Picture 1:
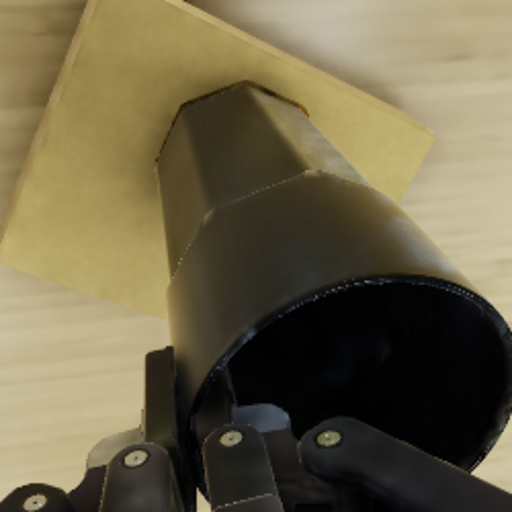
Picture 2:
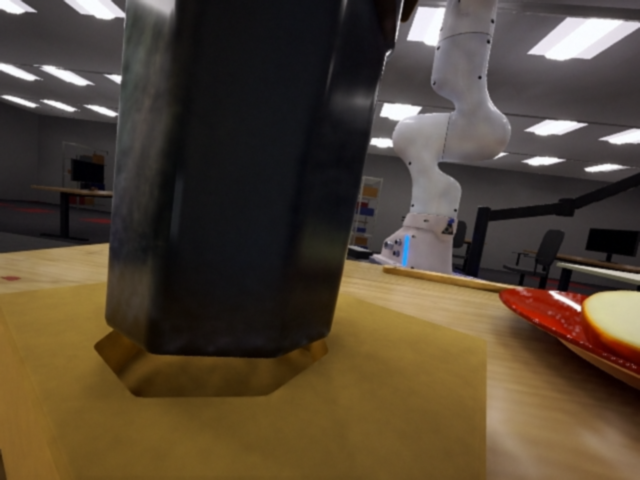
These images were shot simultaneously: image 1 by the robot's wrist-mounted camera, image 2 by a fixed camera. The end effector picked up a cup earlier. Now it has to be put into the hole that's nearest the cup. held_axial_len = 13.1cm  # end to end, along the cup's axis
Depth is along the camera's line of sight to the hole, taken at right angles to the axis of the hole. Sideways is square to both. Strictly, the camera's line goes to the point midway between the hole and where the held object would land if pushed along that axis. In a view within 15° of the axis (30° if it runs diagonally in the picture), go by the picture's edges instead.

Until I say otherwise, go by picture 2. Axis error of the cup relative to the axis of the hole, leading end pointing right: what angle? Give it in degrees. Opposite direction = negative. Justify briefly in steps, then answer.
Leading end at (232, 319)
50 mm back along its center line: (257, 143)
If it were straight, that would be at (252, 133)
The difference has a component of 6.6 px right
At about 3.86 px/mm, that's 6.6 / 3.86 = 1.7 mm
Its back end leans asin(1.7 / 50) = 2° that way, so its leading end points left
Final answer: -2
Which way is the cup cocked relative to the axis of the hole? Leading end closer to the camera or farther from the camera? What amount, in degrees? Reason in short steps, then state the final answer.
If it were straight, the cup would be seen about 66° from end-on
It's seen about 74° from end-on
Its back end leans 74 - 66 = 8° farther from the camera, so its leading end points closer to the camera
Final answer: 8 degrees closer
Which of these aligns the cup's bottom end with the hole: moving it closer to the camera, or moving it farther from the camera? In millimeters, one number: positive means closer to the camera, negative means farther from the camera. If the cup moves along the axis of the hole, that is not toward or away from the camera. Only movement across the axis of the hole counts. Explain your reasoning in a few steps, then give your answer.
Picture 2: leading end at (232, 319), hole at (229, 328)
Picture 1: leading end at (236, 162), hole at (240, 167)
Let g be the gap along the axis, d the offset away from picture 2's camera, and s the offset to the right in picture 2
s ≈ 0.7 mm
In picture 2 it looks 2.2 mm out along the axis: 0.9 g + 0.44 d = 2.2
In picture 1 it looks -2.2 mm out along the axis: 0.35 g + 0.93 d - 0.08 s = -2.2
Solving: g = 4.4 mm, d = -4.0 mm
Final answer: -4.0
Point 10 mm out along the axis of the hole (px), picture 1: (246, 176)
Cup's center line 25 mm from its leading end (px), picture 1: (252, 197)
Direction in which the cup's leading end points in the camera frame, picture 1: [-0.24, -0.58, 0.78]
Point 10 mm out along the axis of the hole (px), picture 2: (232, 294)
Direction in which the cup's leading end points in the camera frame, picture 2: [-0.13, 0.99, -0.05]
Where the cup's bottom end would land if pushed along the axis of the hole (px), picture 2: (230, 334)
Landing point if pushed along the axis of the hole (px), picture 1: (234, 158)
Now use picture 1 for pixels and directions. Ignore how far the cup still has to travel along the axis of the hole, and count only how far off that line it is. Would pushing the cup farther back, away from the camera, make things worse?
No
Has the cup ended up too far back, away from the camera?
No
